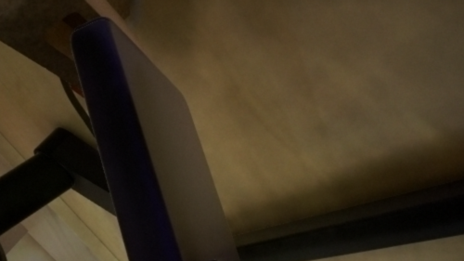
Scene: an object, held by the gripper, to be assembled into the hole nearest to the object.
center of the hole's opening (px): (105, 63)
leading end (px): (135, 63)
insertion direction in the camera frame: [-0.55, -0.80, 0.23]
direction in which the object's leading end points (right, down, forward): [-0.30, -0.92, 0.25]
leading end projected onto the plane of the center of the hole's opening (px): (108, 24)
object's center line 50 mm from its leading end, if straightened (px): (216, 180)

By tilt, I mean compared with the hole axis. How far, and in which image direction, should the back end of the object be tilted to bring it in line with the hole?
16° to the right

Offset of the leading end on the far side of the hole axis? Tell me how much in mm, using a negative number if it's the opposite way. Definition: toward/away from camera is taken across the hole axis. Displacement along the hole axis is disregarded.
-23.5

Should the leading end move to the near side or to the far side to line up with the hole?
far side

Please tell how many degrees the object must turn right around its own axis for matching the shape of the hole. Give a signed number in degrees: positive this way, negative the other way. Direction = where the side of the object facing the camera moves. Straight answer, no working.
1

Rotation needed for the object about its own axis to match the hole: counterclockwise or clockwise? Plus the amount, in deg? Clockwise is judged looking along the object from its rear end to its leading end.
clockwise, 1°
